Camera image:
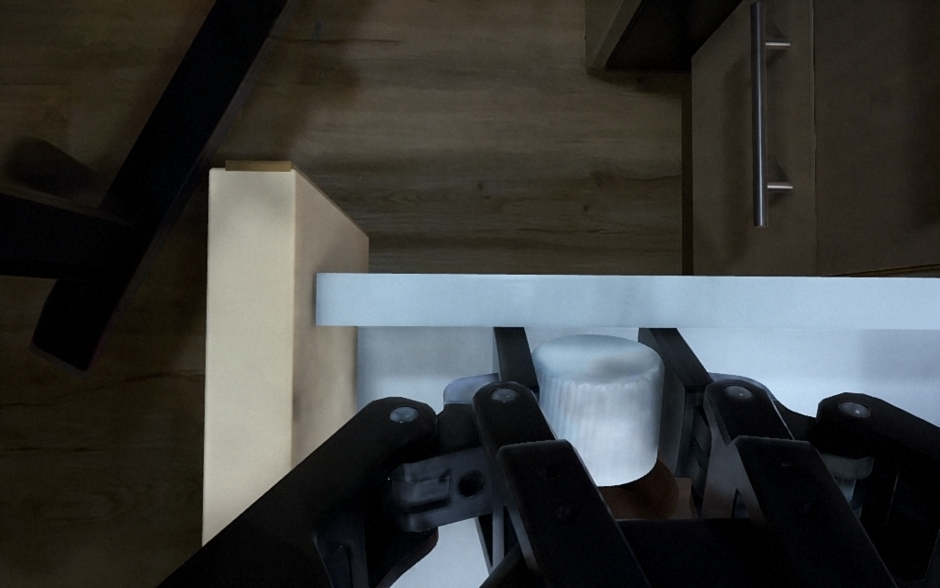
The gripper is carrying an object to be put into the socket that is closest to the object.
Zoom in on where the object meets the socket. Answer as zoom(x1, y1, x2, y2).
zoom(460, 250, 790, 580)
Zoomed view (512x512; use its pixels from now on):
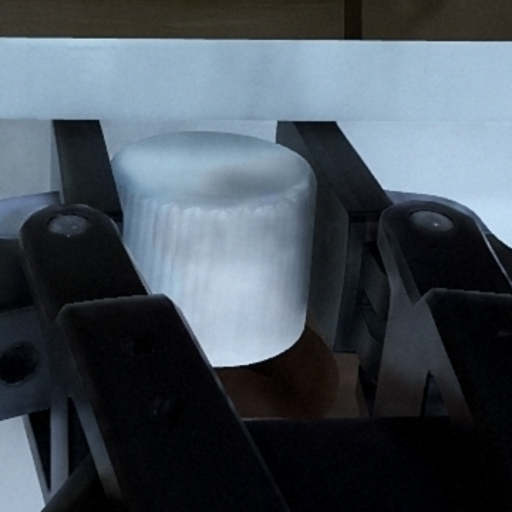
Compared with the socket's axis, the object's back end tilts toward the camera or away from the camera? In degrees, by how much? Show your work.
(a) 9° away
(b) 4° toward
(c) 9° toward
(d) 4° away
If it were straight, the object would be seen about 53° from end-on
It's seen about 62° from end-on
Its back end leans 62 - 53 = 9° away from the camera, so its leading end points toward the camera
=> a
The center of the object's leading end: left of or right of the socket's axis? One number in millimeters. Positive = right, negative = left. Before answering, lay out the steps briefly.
Leading end at (199, 310), socket at (232, 359)
Gap along the axis ≈ 8.4 mm
Pushed straight in, it lands at (194, 355)
Its miss has a component of 37.6 px left
Scale that way ≈ 6.7 px/mm
Offset = 37.6 / 6.7 = 5.6 mm
=> -5.6
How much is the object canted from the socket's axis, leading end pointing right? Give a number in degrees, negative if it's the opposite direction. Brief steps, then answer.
Leading end at (199, 310)
20 mm back along its center line: (204, 185)
If it were straight, that would be at (210, 195)
The difference has a component of 7.9 px left
At about 7.1 px/mm, that's 7.9 / 7.1 = 1.1 mm
Its back end leans asin(1.1 / 20) = 3° that way, so its leading end points right
=> 3
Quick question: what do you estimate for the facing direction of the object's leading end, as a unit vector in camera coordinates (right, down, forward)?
[0.01, 0.96, 0.27]
